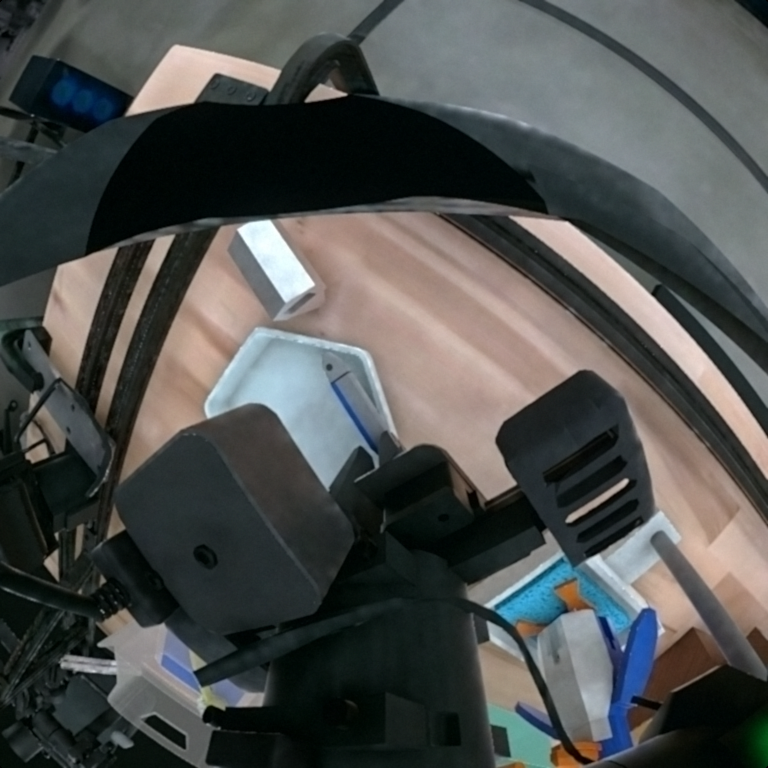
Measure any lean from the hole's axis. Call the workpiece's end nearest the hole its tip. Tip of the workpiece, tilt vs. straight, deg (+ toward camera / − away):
-5°

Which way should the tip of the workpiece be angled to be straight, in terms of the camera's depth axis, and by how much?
Toward the camera, 5°

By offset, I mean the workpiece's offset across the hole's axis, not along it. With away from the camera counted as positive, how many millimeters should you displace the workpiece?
-5 mm

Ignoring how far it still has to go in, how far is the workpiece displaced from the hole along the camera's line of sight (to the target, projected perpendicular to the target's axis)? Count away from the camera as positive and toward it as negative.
+5 mm

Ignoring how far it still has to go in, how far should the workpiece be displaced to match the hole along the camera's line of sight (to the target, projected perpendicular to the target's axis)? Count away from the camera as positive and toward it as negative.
-5 mm

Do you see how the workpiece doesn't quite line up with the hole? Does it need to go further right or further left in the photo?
It needs to go further right.

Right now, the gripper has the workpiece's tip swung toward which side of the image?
Right

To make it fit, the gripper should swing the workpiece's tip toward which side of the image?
Left

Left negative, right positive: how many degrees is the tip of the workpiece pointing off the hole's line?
3°
